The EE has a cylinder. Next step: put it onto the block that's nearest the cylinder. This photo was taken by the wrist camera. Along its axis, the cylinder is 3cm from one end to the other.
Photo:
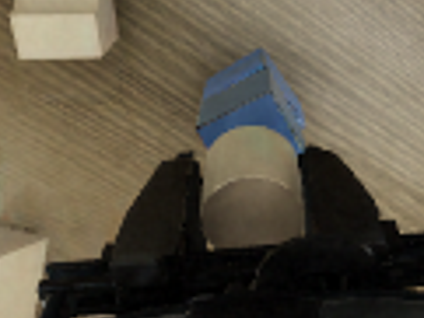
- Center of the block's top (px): (252, 146)
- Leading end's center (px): (252, 166)
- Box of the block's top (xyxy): [191, 89, 310, 198]
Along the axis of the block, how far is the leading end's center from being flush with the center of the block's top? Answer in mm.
Can't tell exactly from this far: about 2 to 23 mm. A closer look would help.
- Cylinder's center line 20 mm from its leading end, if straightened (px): (252, 195)
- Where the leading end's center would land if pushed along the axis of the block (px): (251, 147)
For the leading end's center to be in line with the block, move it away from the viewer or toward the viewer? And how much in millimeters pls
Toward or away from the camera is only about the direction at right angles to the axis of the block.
Toward, 0.5 mm
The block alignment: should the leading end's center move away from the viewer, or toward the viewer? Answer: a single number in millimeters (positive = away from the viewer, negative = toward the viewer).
-0.5
